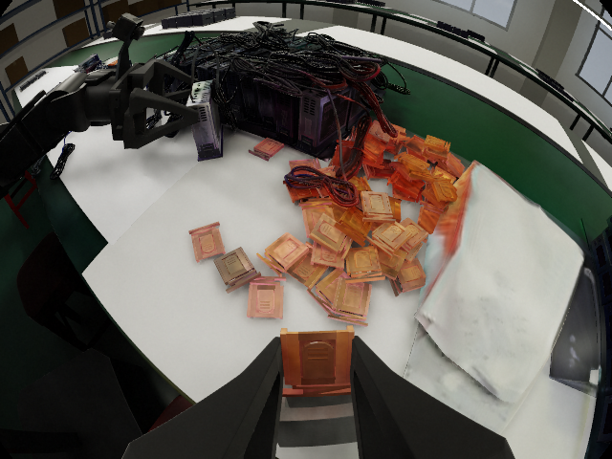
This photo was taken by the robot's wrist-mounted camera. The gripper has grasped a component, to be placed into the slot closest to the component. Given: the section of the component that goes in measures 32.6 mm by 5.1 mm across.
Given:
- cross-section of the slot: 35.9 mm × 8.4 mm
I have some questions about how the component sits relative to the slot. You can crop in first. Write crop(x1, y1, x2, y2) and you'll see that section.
crop(230, 289, 400, 459)
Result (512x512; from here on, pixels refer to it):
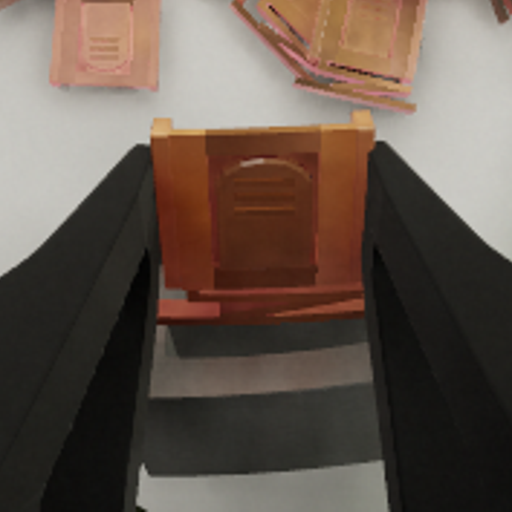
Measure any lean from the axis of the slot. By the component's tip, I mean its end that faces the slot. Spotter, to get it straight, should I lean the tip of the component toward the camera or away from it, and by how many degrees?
Away from the camera, 9°
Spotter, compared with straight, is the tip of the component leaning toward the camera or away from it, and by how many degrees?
Toward the camera, 9°
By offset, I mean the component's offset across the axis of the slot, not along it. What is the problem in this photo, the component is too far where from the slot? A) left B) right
A
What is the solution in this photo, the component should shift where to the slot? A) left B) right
B
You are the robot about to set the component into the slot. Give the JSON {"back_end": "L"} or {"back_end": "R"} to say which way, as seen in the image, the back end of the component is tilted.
{"back_end": "R"}
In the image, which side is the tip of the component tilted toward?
Left
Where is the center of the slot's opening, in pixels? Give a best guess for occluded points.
(279,332)
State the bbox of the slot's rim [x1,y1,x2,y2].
[165, 301, 397, 358]
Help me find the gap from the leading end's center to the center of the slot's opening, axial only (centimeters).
0.52 cm
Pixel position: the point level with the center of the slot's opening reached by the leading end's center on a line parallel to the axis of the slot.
(268,332)
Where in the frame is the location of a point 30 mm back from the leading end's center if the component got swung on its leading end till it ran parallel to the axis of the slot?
(241,187)
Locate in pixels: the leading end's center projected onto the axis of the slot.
(276,315)
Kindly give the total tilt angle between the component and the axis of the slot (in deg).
11°
